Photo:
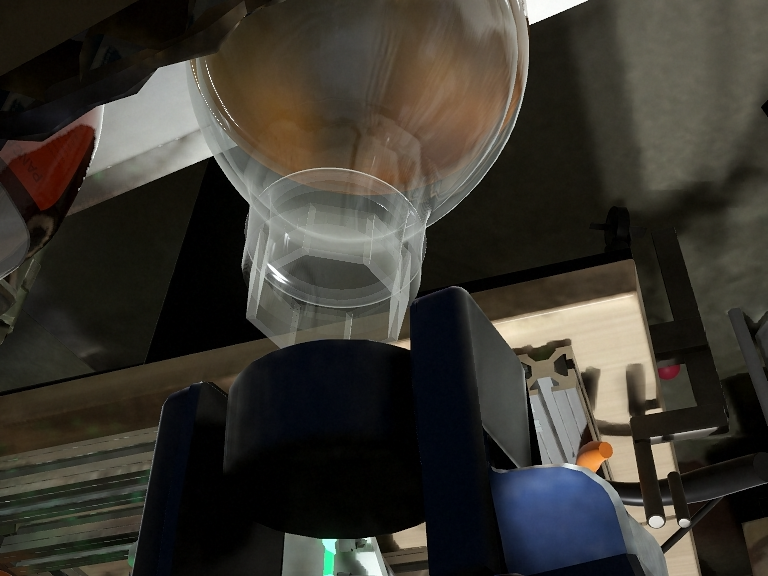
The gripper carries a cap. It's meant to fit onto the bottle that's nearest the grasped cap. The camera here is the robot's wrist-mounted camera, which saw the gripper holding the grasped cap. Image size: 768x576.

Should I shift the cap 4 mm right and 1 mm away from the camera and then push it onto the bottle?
Not yet. That move goes the wrong way. Tilt the cap's tail end 5° left and 6° towards the camera, pivoting on its leading end. Move the cap 4 mm left and 1 mm away from the camera. Then slide it straight on.
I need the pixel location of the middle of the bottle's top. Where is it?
[325, 309]
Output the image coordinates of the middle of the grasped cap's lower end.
[342, 402]
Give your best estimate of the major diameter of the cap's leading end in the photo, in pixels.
228 px
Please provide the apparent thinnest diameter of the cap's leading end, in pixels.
119 px
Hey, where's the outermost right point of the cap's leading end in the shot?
[455, 406]
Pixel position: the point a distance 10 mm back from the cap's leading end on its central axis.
[342, 471]
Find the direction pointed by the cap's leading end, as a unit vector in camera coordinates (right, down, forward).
[-0.03, -0.78, 0.62]
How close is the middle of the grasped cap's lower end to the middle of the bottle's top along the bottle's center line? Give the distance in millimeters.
17 mm
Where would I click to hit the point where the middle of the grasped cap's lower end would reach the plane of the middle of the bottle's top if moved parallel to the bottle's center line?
[351, 307]
